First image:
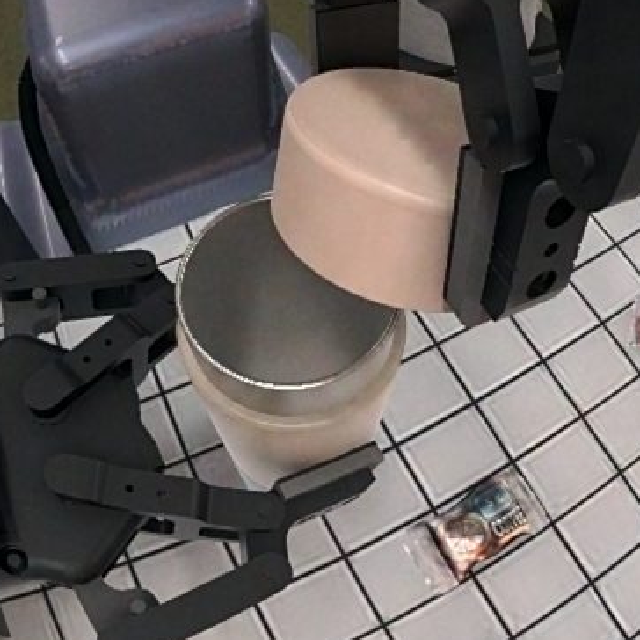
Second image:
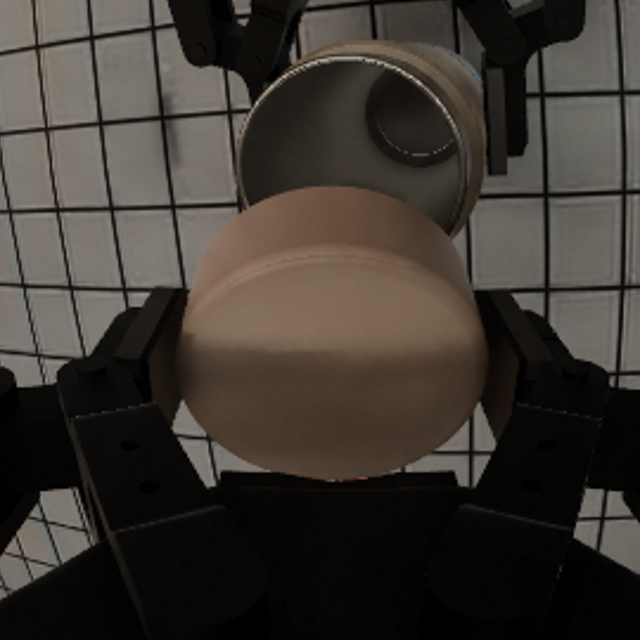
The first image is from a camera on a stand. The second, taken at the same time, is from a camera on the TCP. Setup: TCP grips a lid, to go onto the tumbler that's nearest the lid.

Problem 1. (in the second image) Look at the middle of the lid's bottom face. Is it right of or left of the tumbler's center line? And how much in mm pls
Left, 1.0 mm
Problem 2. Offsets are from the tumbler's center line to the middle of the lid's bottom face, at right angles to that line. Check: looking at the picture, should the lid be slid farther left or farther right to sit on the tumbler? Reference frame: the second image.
Farther right
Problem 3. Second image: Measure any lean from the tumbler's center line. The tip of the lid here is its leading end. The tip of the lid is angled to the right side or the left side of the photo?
It is angled to the left side.
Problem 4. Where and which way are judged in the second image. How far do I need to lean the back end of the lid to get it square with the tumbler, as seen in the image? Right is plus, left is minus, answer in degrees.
-13°
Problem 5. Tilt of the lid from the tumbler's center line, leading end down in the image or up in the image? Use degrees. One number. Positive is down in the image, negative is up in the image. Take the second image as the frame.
-15
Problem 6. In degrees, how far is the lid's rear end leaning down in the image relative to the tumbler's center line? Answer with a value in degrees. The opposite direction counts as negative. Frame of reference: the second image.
15
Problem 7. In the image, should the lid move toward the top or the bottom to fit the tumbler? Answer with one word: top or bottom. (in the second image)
top
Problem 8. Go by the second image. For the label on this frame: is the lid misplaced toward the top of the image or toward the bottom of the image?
Bottom
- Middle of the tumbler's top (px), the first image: [288, 281]
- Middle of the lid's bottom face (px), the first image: [403, 219]
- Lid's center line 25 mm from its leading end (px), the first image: [431, 127]
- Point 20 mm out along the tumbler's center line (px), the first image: [285, 234]
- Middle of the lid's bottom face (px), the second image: [331, 308]
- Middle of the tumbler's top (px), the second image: [346, 173]
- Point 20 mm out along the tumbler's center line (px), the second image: [326, 191]
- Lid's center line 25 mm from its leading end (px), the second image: [332, 383]
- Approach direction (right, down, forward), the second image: [0.23, -0.21, 0.95]
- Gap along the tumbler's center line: 12.0 mm
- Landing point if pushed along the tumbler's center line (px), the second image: [342, 291]
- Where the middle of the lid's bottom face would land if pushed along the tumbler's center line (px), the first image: [398, 247]
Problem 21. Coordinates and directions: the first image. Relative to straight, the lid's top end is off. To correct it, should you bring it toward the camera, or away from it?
toward
